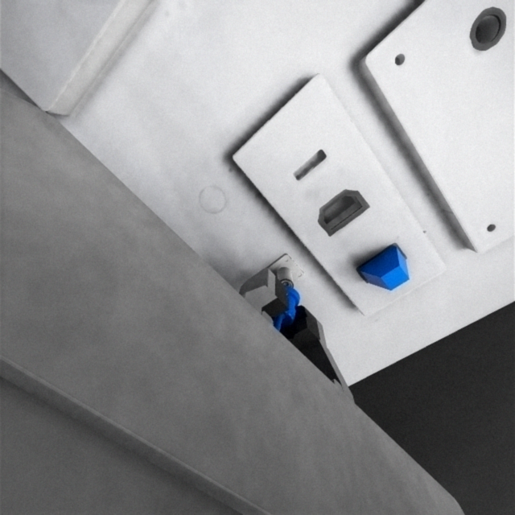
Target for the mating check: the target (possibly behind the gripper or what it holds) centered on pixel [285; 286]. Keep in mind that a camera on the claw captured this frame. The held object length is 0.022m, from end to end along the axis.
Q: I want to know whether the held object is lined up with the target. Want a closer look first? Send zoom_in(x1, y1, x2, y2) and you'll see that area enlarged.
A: zoom_in(230, 250, 330, 350)
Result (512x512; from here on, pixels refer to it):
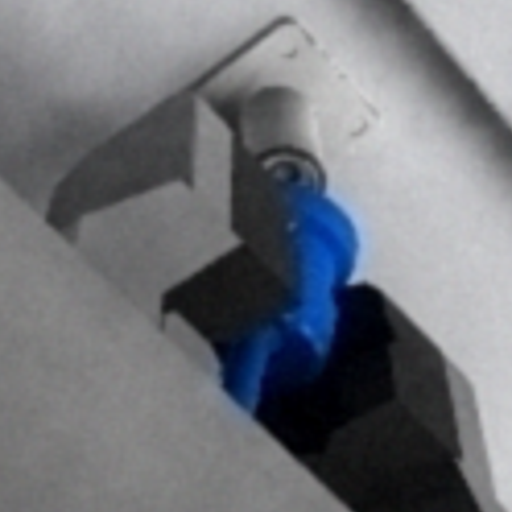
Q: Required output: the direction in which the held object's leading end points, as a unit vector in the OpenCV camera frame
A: [0.30, -0.61, 0.74]
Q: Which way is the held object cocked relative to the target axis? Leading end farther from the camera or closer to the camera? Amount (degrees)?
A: closer, 14°
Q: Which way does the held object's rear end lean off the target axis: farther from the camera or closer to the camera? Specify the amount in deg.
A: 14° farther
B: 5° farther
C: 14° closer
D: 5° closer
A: A
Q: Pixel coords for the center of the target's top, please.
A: (285, 184)
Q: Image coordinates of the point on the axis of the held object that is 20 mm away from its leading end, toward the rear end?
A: (237, 395)
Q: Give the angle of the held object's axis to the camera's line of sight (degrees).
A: 48°
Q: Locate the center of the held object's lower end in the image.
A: (285, 230)
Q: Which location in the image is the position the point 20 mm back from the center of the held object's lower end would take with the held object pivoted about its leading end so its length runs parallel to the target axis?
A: (299, 355)
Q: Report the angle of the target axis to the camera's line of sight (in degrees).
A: 30°
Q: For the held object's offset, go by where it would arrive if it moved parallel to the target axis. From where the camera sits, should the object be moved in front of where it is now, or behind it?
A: in front
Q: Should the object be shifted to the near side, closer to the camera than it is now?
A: Yes
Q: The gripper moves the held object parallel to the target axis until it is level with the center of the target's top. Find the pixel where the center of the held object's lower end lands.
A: (282, 197)
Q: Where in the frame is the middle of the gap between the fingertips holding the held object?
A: (266, 261)
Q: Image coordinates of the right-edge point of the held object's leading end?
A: (359, 239)
